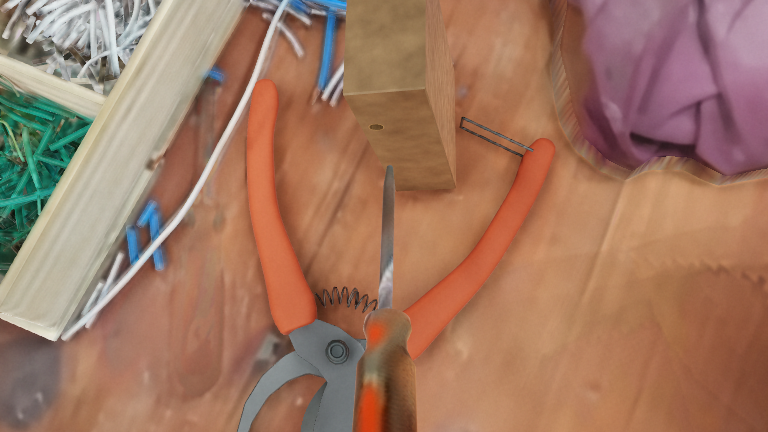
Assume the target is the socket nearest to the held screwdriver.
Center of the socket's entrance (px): (376, 127)
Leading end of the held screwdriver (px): (389, 167)
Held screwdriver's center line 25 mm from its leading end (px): (388, 217)
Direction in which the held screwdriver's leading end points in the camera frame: [0.02, -0.75, 0.66]
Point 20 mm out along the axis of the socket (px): (375, 177)
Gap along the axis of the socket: 14.8 mm
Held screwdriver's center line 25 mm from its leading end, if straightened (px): (388, 231)
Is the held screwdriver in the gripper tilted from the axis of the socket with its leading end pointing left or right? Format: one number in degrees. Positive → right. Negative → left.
1
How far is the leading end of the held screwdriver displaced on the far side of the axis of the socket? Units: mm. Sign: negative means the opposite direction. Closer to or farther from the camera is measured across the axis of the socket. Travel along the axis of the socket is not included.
3.1
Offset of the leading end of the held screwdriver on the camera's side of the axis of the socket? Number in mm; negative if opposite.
-3.1
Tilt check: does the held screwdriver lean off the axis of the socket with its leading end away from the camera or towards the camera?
Away
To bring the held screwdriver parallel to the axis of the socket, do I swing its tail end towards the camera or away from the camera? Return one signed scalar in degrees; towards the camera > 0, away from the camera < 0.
-24
